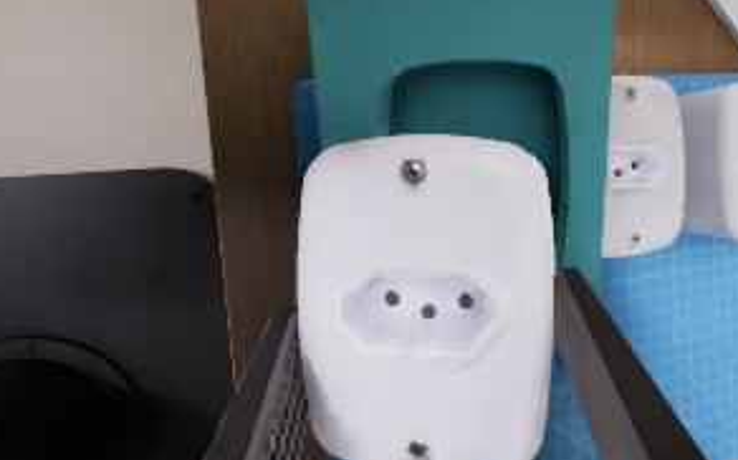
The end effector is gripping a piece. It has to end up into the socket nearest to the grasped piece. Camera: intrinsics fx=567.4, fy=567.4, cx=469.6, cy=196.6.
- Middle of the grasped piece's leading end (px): [457, 271]
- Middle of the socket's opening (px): [474, 188]
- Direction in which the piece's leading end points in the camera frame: [0.18, -0.07, 0.98]
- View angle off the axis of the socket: 17°
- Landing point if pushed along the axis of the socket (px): [460, 253]
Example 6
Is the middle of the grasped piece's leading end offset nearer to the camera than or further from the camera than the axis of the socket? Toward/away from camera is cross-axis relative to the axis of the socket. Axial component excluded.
Further
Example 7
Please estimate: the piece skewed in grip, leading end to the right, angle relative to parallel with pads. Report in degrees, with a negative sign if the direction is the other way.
14
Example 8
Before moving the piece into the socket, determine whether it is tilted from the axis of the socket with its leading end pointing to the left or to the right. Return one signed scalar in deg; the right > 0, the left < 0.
10
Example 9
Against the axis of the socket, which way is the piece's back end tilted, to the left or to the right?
Left
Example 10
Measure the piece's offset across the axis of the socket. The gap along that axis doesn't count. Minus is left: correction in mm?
1.9 mm
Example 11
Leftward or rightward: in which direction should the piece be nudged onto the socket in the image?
Rightward
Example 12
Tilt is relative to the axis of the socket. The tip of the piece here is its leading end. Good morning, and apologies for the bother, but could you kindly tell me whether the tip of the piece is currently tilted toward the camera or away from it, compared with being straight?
Away
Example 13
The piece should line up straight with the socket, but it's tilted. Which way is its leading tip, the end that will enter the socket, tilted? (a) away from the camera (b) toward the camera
a
